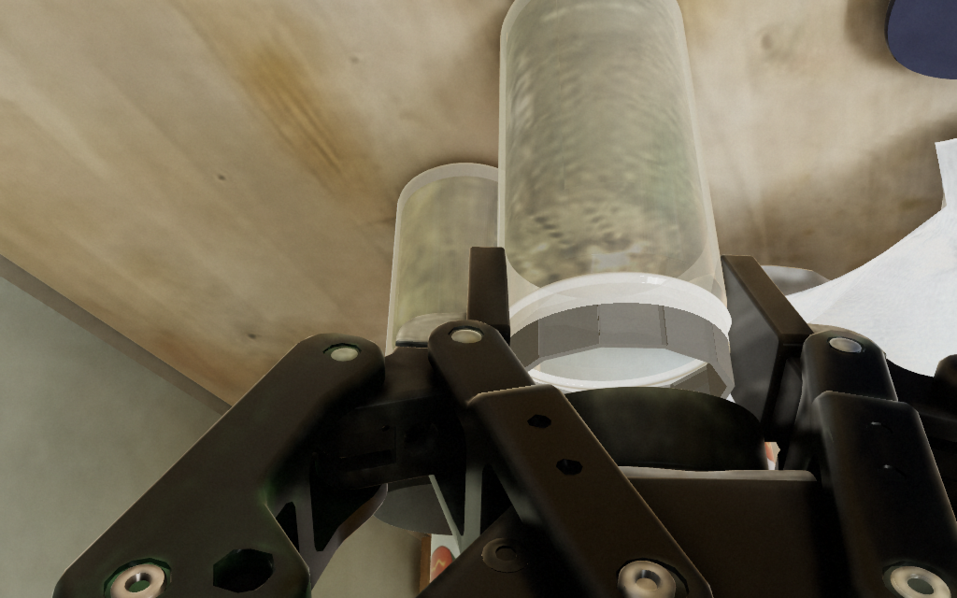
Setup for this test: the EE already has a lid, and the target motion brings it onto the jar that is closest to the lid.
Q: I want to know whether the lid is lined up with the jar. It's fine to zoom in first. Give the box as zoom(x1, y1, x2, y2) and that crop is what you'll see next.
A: zoom(450, 108, 940, 598)
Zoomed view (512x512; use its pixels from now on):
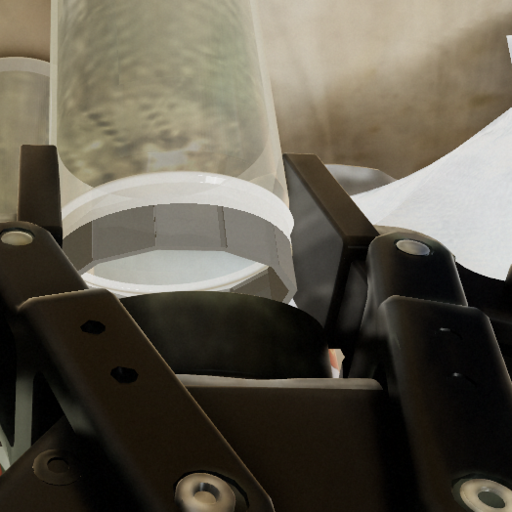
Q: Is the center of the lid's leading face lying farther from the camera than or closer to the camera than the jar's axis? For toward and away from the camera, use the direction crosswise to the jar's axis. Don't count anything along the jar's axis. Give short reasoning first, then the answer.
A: Leading end at x=177, y=349, jar at x=172, y=302
Gap along the axis ≈ 10.0 mm
Pushed straight on, it lands at x=173, y=298
Its miss has a component of 4.1 px closer to the camera
Scale that way ≈ 2.25 px/mm
Offset = 4.1 / 2.25 = 1.8 mm
Answer: Closer
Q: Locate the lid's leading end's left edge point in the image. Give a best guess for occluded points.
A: x=37, y=356
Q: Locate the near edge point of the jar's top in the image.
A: x=167, y=246
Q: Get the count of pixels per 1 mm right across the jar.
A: 5.5
